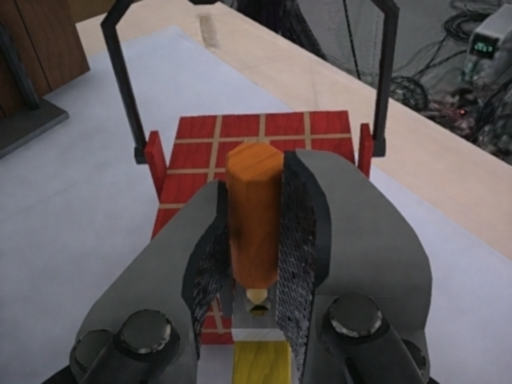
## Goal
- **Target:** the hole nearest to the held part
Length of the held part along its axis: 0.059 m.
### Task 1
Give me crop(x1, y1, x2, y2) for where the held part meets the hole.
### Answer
crop(210, 190, 370, 350)
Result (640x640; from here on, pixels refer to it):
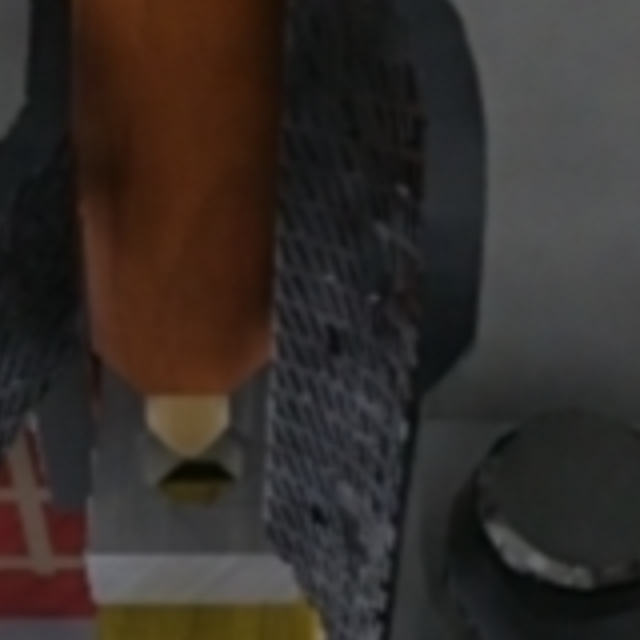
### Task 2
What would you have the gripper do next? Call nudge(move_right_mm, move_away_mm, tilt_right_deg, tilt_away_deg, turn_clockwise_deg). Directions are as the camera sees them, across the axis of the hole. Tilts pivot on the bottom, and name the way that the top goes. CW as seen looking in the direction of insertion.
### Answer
nudge(0.2, 2.8, -3, 3, 0)
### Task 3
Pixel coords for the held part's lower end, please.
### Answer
(188, 438)
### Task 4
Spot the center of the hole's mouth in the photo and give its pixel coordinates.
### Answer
(193, 457)
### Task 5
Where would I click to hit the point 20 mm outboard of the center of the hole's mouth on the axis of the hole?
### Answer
(173, 302)
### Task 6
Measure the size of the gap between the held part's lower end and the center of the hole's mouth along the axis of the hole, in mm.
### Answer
6.8 mm
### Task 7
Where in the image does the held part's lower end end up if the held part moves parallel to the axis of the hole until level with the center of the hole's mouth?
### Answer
(194, 487)
